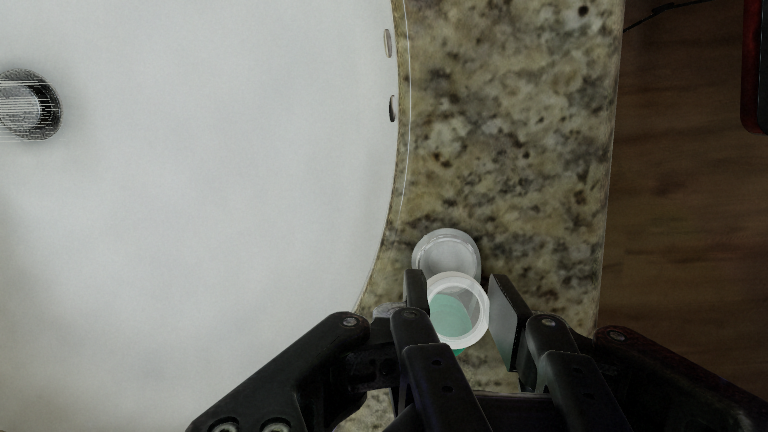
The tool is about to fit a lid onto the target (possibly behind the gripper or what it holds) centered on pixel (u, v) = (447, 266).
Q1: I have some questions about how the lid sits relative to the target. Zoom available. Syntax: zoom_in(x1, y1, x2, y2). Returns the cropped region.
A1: zoom_in(360, 200, 520, 360)
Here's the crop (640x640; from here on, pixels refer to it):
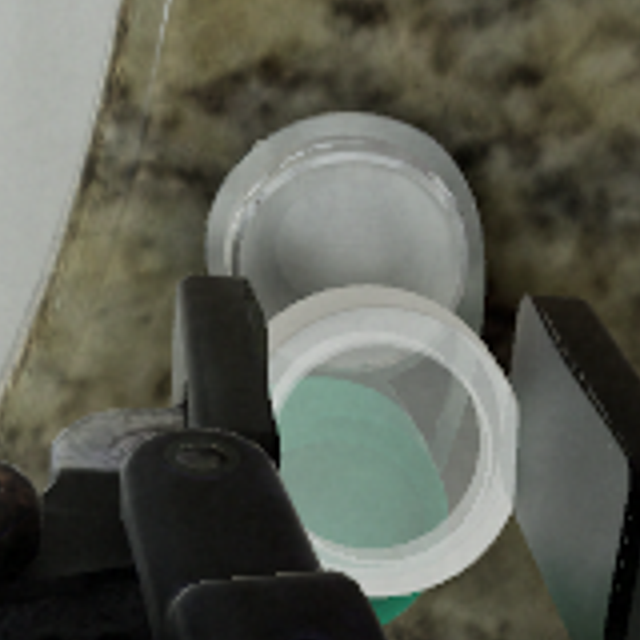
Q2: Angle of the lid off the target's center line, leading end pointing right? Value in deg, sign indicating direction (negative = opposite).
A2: -5
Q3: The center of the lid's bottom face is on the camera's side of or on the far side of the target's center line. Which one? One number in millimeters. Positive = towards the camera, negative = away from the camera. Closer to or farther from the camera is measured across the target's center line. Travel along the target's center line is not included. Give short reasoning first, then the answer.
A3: Leading end at [365, 432], target at [349, 265]
Gap along the axis ≈ 11.7 mm
Pushed straight on, it lands at [349, 381]
Its miss has a component of 110.7 px away from the camera
Scale that way ≈ 8.04 px/mm
Offset = 110.7 / 8.04 = 13.8 mm
Answer: -13.8
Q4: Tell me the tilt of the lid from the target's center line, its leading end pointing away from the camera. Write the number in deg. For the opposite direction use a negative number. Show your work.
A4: If it were straight, the lid would be seen about 30° from end-on
It's seen about 16° from end-on
Its back end leans 30 - 16 = 14° towards the camera, so its leading end points away from the camera
Answer: 14
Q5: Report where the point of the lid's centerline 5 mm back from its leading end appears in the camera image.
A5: [373, 443]
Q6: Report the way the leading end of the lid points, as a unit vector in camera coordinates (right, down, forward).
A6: [0.00, -0.01, 1.00]
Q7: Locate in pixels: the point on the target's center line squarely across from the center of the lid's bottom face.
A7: [365, 309]
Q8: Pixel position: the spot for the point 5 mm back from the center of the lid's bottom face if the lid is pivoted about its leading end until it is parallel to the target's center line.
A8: [372, 456]
